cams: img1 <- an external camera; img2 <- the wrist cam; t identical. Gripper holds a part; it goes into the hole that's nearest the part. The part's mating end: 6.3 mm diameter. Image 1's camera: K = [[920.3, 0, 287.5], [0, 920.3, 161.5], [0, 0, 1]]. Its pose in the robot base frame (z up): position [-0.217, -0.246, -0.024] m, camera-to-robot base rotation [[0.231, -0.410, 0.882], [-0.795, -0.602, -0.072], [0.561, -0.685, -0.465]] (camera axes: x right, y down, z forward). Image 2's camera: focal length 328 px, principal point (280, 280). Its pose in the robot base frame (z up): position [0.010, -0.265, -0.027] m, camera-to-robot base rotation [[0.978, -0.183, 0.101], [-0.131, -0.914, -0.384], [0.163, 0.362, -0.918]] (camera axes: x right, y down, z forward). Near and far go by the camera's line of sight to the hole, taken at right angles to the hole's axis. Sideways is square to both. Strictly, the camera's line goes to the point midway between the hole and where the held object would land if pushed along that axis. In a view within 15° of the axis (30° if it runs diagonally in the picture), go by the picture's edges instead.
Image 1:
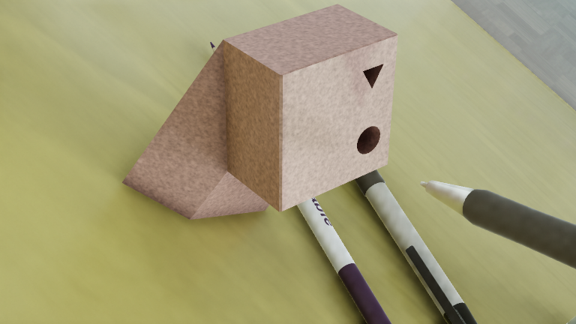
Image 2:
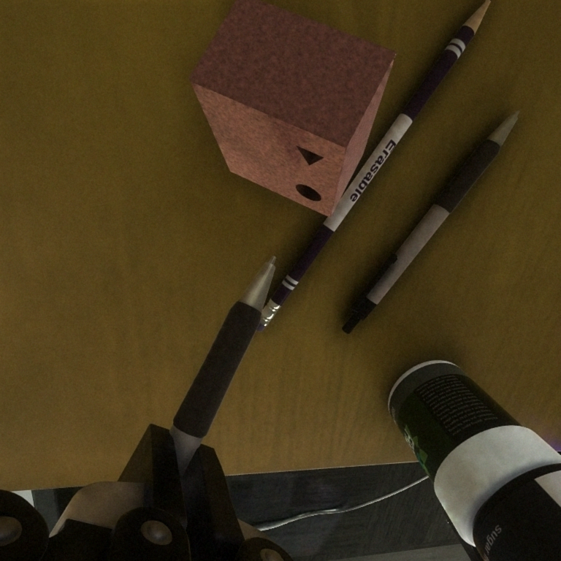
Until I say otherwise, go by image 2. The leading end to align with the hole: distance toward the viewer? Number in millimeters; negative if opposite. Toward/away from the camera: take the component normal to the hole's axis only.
2.7

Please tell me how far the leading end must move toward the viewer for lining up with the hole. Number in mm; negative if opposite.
2.7

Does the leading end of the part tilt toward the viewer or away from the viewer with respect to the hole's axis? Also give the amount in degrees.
away, 9°

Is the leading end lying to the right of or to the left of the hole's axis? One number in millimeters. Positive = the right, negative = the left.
0.0

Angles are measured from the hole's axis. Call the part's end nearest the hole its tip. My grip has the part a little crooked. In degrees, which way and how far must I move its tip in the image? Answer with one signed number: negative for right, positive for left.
-2°
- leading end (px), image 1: (421, 183)
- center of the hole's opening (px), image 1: (368, 140)
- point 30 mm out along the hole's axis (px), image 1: (440, 185)
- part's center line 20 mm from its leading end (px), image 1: (477, 205)
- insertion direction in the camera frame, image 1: [-0.61, -0.44, 0.66]
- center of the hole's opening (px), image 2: (308, 192)
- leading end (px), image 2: (274, 256)
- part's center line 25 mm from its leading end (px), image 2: (240, 326)
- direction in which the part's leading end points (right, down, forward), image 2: [0.41, -0.87, 0.27]
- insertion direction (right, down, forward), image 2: [0.46, -0.88, 0.12]
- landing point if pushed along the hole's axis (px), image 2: (306, 195)
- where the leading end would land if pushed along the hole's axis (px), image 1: (366, 148)
